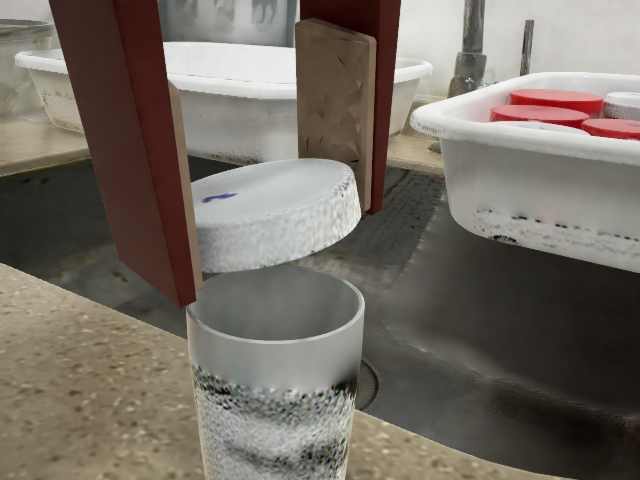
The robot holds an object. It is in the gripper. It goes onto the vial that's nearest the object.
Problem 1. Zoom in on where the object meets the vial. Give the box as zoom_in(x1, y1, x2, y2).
zoom_in(80, 160, 390, 470)
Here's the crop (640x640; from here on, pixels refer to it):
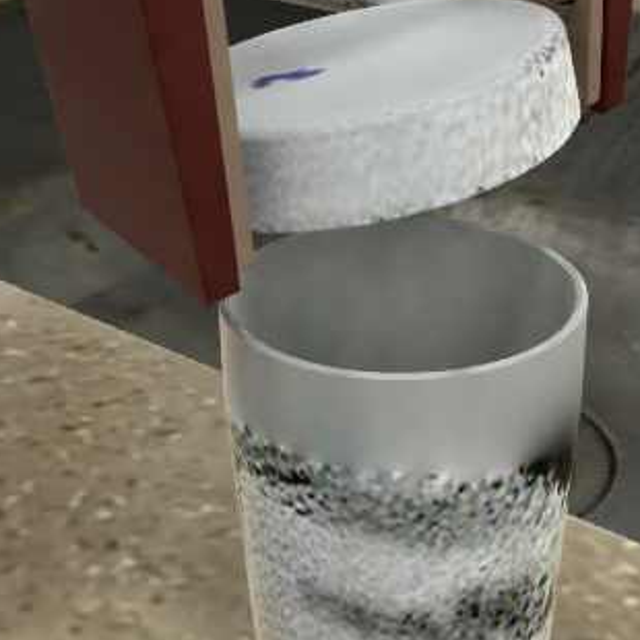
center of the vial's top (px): [405, 285]
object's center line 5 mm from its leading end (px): [368, 100]
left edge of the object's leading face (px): [176, 183]
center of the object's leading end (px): [378, 145]
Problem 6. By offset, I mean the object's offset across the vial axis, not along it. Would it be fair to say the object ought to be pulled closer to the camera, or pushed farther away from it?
pulled
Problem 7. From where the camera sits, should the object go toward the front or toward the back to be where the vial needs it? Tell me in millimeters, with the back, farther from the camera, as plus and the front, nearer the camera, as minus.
-3.1 mm
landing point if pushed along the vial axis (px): [378, 273]
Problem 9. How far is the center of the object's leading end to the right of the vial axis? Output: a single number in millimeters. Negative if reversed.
-2.8
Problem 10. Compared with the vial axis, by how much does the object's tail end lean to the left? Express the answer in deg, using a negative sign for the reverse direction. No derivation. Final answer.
12
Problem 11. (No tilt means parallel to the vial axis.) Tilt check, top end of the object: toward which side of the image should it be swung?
Right
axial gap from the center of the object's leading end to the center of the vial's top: 14.6 mm
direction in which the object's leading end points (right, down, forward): [0.17, 0.92, 0.35]
